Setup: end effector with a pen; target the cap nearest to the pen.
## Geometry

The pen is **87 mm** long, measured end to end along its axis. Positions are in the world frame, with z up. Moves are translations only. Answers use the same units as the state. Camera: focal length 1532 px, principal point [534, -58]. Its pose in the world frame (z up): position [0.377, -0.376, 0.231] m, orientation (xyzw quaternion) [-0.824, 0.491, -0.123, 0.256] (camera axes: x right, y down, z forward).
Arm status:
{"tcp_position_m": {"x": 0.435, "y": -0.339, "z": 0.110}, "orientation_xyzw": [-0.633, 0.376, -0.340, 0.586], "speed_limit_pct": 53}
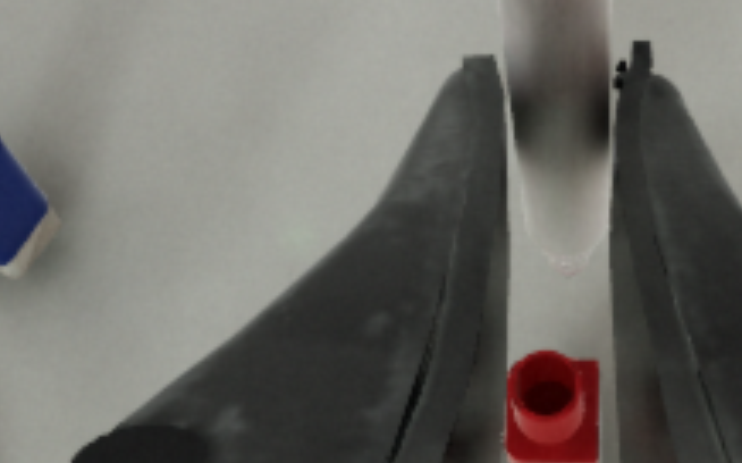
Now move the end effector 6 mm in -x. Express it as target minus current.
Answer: {"x": -0.006, "y": 0.000, "z": 0.000}
